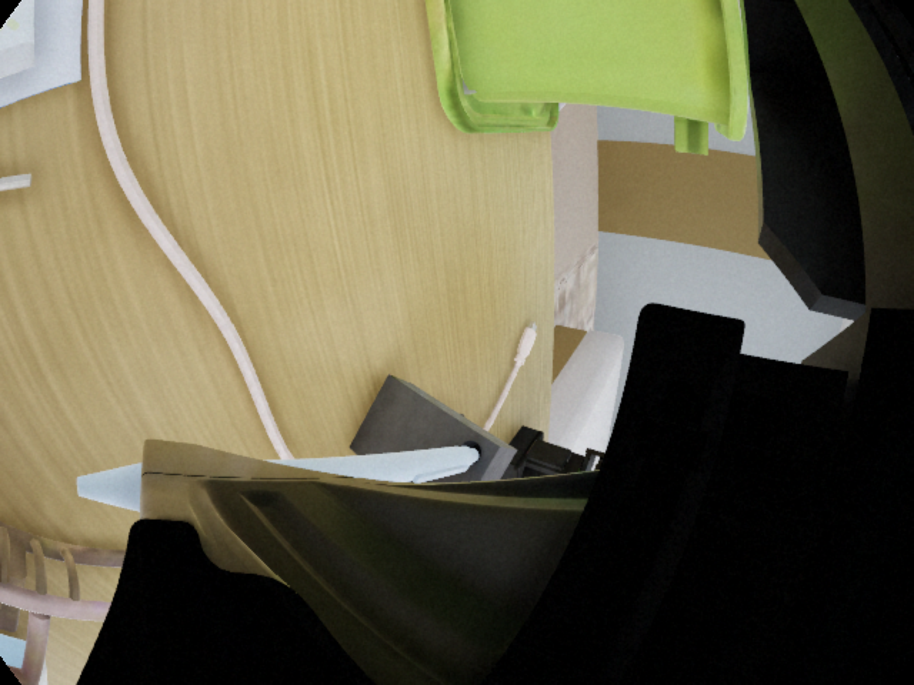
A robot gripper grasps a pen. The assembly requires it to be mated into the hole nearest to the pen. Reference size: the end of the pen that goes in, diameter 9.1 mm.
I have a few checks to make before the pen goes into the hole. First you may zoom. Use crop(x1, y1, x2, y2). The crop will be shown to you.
crop(400, 370, 550, 520)
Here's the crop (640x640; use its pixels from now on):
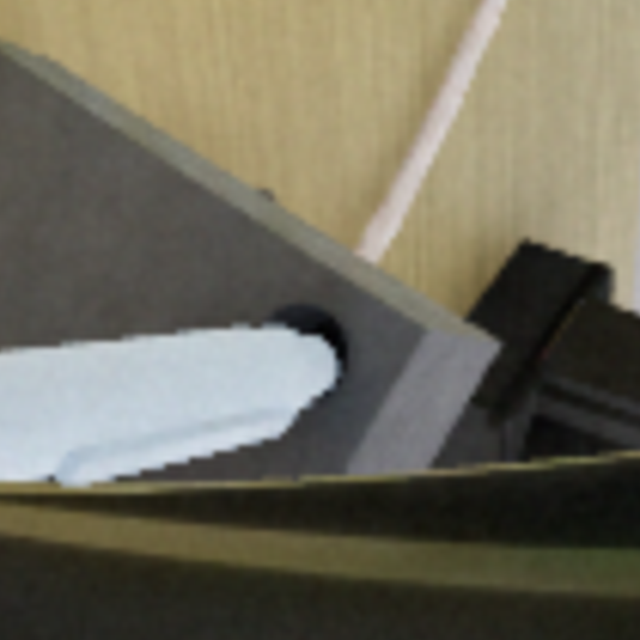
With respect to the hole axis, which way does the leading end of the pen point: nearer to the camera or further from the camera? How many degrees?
further, 2°
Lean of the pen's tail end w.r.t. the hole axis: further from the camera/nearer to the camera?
nearer
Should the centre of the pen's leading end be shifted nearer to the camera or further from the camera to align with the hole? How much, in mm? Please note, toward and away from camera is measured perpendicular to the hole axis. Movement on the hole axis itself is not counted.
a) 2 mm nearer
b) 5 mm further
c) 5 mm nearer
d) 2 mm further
d
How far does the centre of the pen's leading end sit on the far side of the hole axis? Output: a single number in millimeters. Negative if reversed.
-2
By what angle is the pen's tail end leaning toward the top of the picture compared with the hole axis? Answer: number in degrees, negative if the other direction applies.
-7
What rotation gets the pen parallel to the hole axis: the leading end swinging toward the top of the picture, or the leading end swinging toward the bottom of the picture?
down
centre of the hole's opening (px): [298, 355]
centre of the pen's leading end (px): [309, 365]
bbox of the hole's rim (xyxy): [251, 303, 346, 407]
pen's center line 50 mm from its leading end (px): [44, 410]
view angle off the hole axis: 25°
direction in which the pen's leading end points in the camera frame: [0.44, 0.19, 0.88]
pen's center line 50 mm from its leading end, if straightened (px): [38, 329]
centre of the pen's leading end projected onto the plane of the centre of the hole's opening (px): [315, 366]
